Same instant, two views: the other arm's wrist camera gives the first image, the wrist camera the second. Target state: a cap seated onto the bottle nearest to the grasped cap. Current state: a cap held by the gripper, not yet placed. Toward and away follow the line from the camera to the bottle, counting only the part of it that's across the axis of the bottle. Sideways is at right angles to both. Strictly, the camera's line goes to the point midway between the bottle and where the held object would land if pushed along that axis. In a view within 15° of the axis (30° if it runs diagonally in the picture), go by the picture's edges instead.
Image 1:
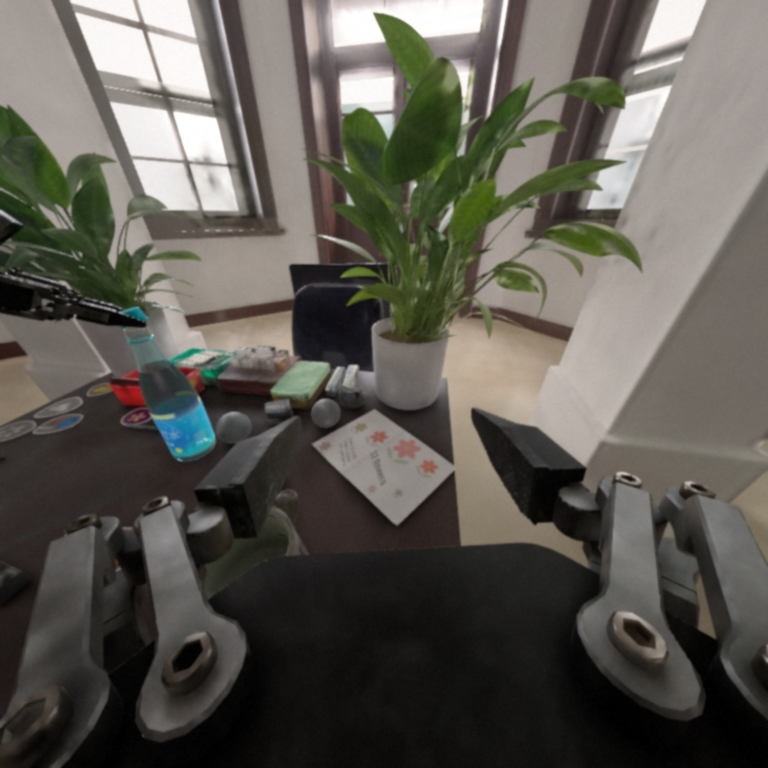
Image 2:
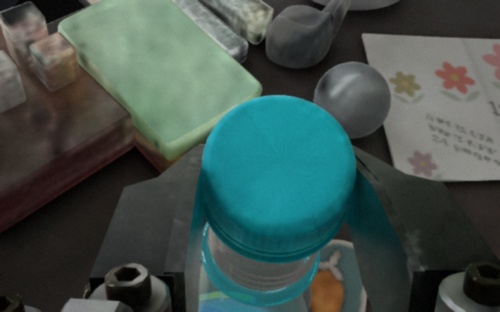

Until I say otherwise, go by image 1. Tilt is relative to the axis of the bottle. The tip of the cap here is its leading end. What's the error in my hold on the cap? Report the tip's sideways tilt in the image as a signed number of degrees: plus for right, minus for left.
11°
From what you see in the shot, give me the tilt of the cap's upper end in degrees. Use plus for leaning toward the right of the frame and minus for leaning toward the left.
-11°
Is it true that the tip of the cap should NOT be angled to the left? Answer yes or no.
no
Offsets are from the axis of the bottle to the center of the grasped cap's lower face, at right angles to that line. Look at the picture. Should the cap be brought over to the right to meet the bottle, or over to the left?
left
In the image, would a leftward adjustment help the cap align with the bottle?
Yes
